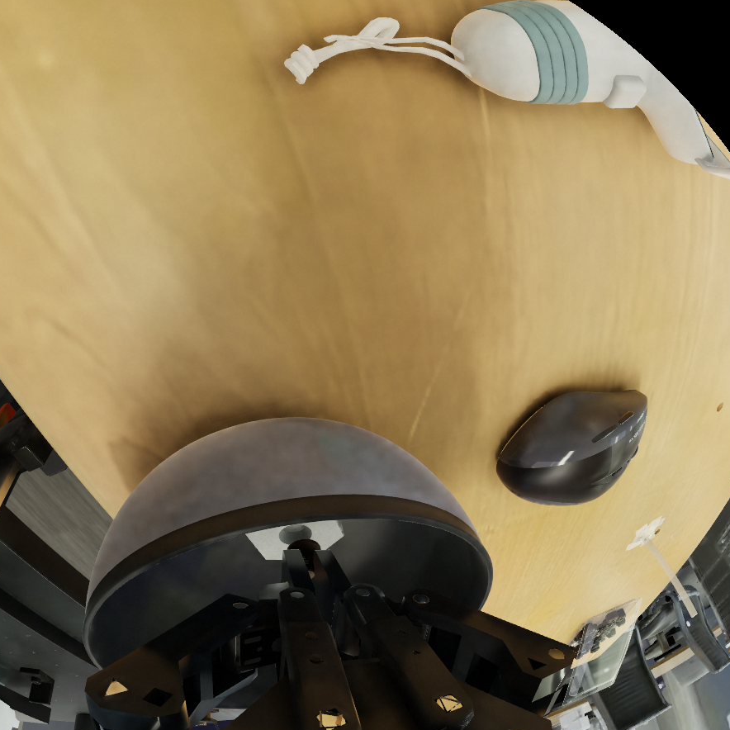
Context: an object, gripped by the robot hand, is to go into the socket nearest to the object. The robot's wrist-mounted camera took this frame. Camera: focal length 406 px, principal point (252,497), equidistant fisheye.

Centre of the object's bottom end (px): (303,549)
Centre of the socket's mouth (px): (295,535)
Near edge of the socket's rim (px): (294,524)
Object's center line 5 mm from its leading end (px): (304,558)
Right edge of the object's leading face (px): (320,547)
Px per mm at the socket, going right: 2.1
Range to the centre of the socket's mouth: 19.5 cm
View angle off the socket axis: 52°
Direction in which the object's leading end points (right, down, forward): [-0.02, -0.67, 0.74]
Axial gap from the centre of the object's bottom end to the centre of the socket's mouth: 15.4 mm
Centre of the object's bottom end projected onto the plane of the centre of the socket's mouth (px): (300,523)
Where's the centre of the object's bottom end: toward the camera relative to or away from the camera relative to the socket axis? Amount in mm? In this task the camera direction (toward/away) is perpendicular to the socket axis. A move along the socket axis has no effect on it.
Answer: 8.5 mm toward
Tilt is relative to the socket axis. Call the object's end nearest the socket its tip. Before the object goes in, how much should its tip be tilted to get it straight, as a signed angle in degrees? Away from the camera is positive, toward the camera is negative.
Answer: -4°
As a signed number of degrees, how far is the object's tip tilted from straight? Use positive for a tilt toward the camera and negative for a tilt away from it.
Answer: -4°
